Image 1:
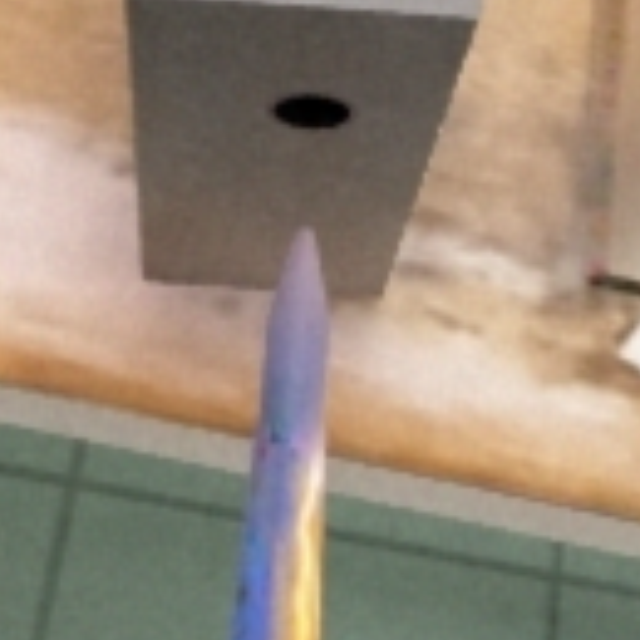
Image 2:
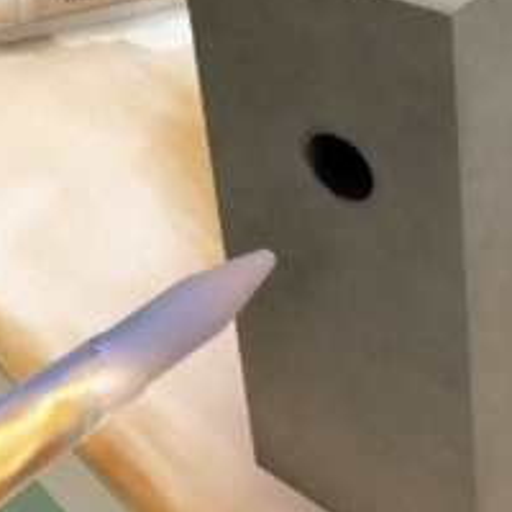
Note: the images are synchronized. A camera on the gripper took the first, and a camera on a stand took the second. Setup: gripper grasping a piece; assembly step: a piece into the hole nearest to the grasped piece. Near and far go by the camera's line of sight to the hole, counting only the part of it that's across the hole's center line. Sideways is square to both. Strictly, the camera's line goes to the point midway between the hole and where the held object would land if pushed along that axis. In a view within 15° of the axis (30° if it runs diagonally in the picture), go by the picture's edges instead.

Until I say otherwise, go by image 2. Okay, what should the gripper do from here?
Shift the piece 3 mm toward the top of the picture and 3 mm nearer to the camera. Then slide it straight in.
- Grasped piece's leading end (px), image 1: (304, 231)
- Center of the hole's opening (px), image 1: (311, 112)
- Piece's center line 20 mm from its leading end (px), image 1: (291, 415)
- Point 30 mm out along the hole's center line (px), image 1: (298, 382)
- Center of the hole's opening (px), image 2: (339, 167)
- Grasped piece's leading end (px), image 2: (269, 256)
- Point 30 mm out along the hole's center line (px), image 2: (142, 309)
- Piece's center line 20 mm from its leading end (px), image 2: (132, 354)
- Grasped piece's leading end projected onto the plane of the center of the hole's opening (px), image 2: (344, 201)
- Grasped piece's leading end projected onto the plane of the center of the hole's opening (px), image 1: (309, 130)
